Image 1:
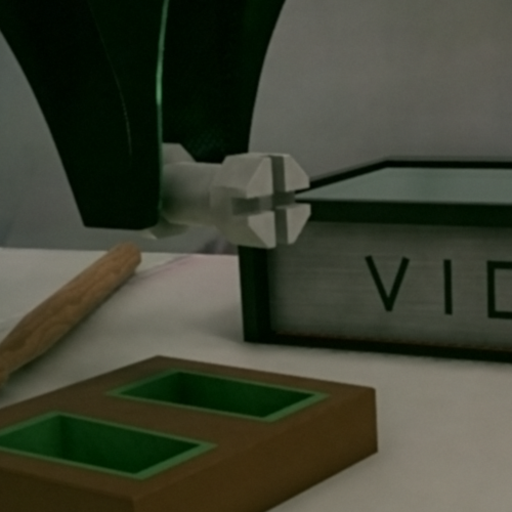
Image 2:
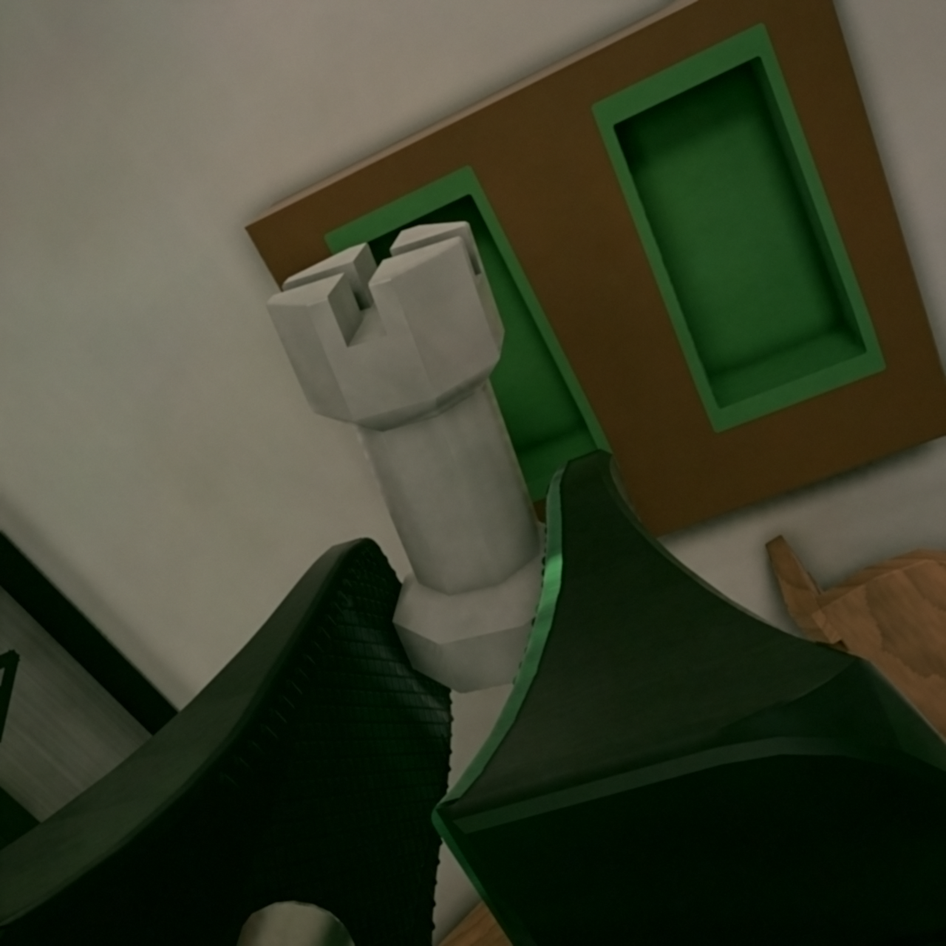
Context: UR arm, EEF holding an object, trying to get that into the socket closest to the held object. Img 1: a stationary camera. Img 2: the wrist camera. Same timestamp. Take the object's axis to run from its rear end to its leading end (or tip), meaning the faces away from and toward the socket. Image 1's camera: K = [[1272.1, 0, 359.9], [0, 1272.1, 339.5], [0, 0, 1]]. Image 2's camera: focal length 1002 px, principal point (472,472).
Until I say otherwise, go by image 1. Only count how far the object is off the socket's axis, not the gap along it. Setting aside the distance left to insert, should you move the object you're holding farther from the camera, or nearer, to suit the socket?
Farther

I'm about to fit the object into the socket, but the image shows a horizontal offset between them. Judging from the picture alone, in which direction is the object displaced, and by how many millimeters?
Right, 2.1 mm.

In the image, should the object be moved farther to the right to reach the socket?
No

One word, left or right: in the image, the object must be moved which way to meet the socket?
left
